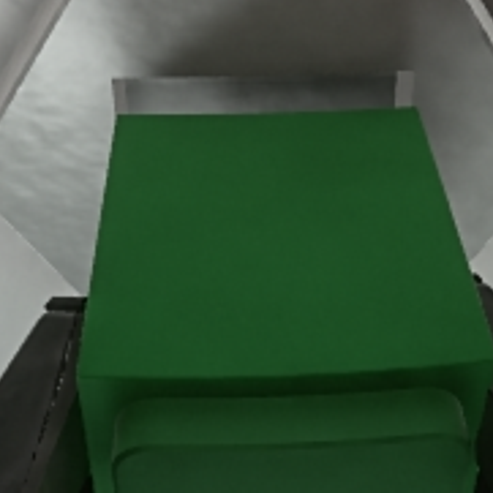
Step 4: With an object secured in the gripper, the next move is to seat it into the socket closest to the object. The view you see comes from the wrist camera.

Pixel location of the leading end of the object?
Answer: (267, 228)
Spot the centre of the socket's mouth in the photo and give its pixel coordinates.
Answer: (264, 184)
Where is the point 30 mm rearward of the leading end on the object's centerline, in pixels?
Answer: (282, 427)
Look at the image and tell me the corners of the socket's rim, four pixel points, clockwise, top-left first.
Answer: (111, 77), (414, 70), (395, 268), (133, 275)
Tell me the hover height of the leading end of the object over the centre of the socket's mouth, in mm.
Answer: 8 mm
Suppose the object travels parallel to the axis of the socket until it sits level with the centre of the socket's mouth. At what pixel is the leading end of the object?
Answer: (265, 179)
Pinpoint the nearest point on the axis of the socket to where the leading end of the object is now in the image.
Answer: (266, 232)
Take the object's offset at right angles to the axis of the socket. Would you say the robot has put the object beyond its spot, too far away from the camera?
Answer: No
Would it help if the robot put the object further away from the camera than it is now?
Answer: Yes
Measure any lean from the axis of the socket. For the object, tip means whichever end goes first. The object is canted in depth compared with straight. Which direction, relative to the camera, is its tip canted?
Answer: Away from the camera
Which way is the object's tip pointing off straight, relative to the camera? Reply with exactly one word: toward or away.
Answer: away
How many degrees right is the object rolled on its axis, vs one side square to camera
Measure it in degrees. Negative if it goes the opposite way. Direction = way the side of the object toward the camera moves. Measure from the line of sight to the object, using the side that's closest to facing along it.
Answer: 3
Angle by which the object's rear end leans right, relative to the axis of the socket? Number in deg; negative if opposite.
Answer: 1
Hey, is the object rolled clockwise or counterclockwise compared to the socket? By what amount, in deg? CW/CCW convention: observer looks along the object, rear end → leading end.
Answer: 0°
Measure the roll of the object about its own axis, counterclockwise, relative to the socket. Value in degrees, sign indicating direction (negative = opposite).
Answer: 0
